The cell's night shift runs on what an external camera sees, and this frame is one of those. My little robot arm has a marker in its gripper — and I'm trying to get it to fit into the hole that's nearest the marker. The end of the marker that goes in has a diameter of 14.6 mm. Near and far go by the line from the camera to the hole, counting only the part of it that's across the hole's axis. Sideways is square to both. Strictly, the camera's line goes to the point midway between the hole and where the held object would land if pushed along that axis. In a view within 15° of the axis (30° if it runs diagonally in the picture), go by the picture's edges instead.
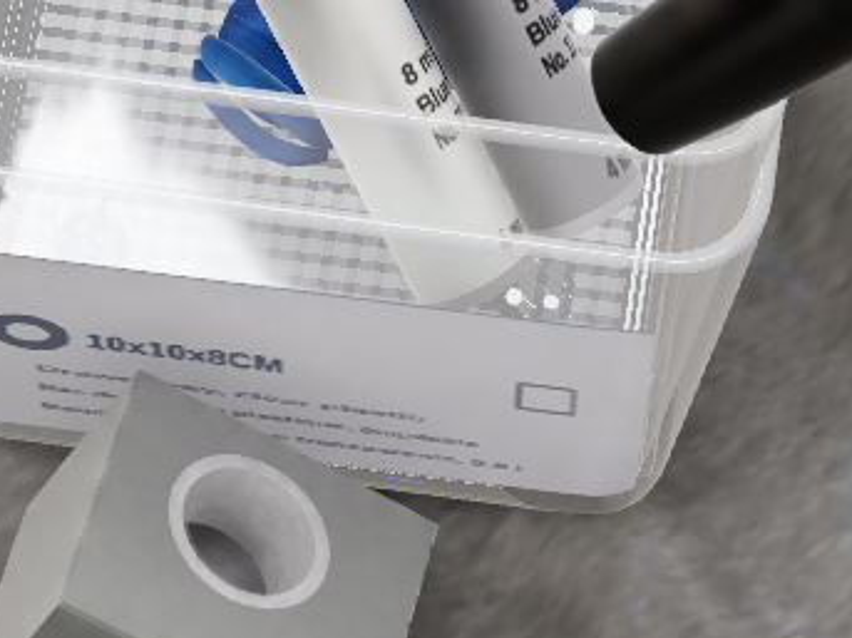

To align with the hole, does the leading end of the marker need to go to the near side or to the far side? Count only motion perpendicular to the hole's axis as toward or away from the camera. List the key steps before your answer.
Leading end at (629, 100), hole at (249, 531)
Gap along the axis ≈ 80.6 mm
Pushed straight in, it lands at (269, 514)
Its miss has a component of 25.5 px to the far side
Scale that way ≈ 6.96 px/mm
Offset = 25.5 / 6.96 = 3.7 mm
So: Near side
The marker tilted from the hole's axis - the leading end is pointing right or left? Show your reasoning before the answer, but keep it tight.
Leading end at (629, 100)
10 mm back along its center line: (704, 55)
If it were straight, that would be at (679, 42)
The difference has a component of 27.8 px right
At about 10.37 px/mm, that's 27.8 / 10.37 = 2.7 mm
Its rear end leans asin(2.7 / 10) = 16° that way, so its leading end points left
So: Left
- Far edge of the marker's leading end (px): (652, 69)
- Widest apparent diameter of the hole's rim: 147 px
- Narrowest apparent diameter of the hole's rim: 110 px
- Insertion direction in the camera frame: [-0.44, 0.49, 0.75]
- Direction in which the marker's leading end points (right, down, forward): [-0.69, 0.38, 0.62]
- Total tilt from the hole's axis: 18°
